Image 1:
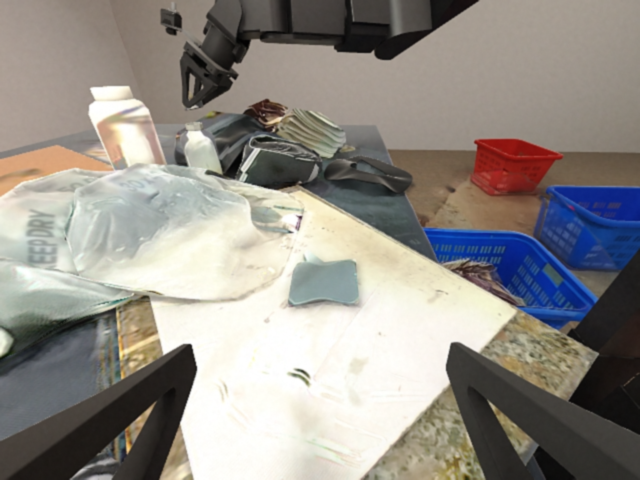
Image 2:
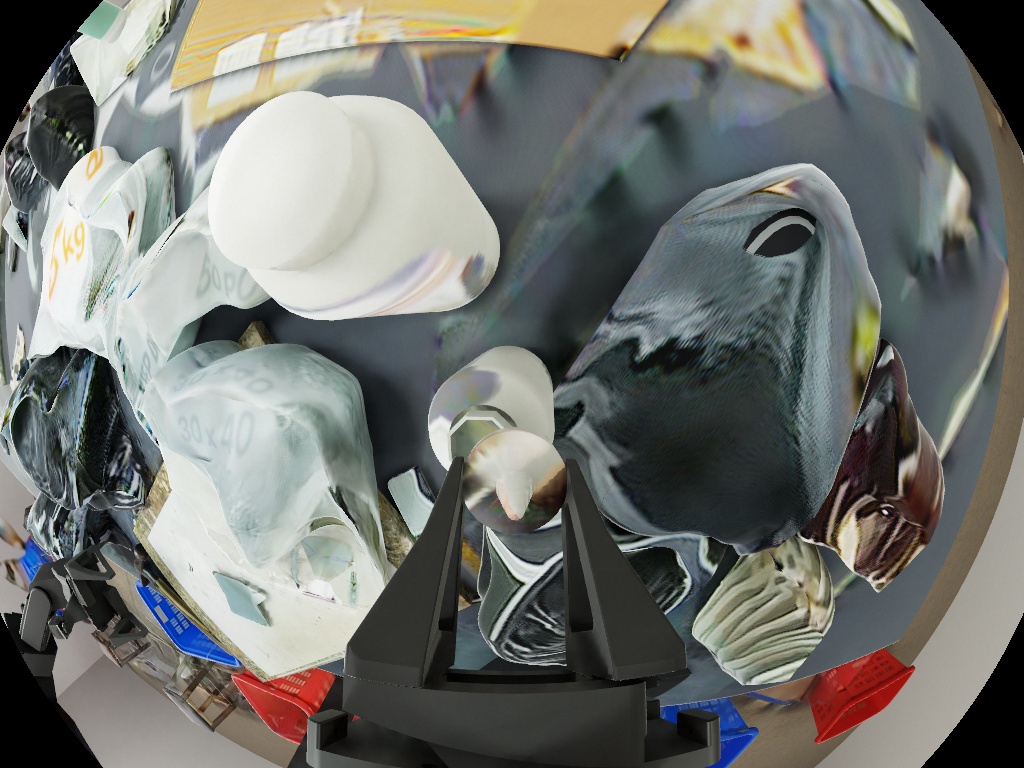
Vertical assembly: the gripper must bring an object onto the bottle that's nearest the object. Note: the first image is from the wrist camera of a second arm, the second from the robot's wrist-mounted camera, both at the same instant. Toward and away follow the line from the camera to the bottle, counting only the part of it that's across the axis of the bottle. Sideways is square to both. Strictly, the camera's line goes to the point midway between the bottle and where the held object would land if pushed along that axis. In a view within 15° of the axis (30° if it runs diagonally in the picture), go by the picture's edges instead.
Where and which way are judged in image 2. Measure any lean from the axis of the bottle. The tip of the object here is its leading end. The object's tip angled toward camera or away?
away
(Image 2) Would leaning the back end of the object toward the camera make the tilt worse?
Yes
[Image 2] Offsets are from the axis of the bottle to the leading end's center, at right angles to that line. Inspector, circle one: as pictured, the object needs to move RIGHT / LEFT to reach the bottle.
Left
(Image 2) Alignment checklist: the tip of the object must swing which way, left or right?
right
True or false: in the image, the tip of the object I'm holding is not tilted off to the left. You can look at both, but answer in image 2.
False
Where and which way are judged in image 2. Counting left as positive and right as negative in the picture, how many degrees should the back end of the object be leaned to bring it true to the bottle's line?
2°
